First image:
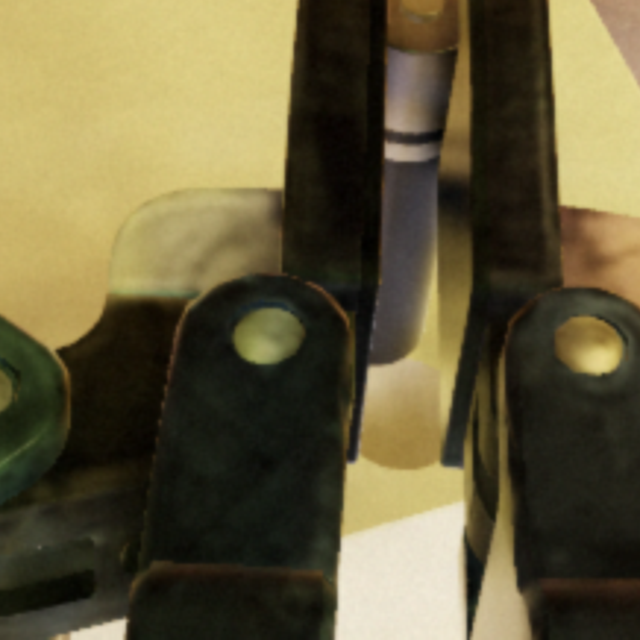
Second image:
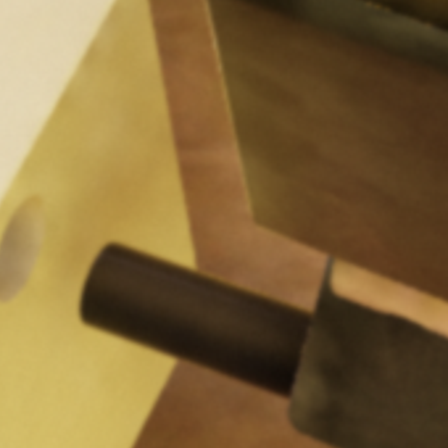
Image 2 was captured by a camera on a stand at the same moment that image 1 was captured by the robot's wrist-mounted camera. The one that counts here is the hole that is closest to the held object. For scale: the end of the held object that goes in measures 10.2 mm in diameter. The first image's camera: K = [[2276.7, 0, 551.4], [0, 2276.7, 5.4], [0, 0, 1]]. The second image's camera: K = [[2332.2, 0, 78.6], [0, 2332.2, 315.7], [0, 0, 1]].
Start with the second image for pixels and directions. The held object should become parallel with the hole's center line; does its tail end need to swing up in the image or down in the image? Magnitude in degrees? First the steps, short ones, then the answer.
Leading end at (96, 281)
20 mm back along its center line: (259, 340)
If it were straight, that would be at (258, 337)
The difference has a component of 2.1 px down in the image
At about 9.06 px/mm, that's 2.1 / 9.06 = 0.2 mm
Its tail end leans asin(0.2 / 20) = 1° that way, so its leading end points up in the image
So: up, 1°
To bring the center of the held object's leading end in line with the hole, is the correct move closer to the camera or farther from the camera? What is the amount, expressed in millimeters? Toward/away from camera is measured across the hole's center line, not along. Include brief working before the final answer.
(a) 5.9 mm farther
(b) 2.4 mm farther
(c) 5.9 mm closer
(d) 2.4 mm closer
The second image: leading end at (96, 281), hole at (19, 249)
The first image: leading end at (370, 326), hole at (401, 413)
Let g be the gap along the axis, d the offset away from the second image's camera, and s the offset downward in the second image
s ≈ 0.7 mm
In the second image it looks 9.4 mm out along the axis: 0.93 g + 0.36 d = 9.4
In the first image it looks -4.7 mm across the axis (right is positive): -0.86 d + 0.52 s = -4.7
Solving: g = 7.8 mm, d = 5.9 mm
So: c
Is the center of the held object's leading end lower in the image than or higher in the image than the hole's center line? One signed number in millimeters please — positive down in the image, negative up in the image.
0.7
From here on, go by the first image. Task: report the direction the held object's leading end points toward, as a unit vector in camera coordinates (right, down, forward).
[-0.15, 0.70, 0.70]
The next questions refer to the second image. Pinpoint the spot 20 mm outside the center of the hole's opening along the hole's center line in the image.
(181, 305)
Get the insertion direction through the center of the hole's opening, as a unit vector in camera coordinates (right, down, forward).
[-0.89, -0.31, 0.33]
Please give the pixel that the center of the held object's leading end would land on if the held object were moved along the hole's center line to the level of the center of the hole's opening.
(35, 260)
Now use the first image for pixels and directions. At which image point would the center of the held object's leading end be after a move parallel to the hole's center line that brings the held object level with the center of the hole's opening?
(361, 371)
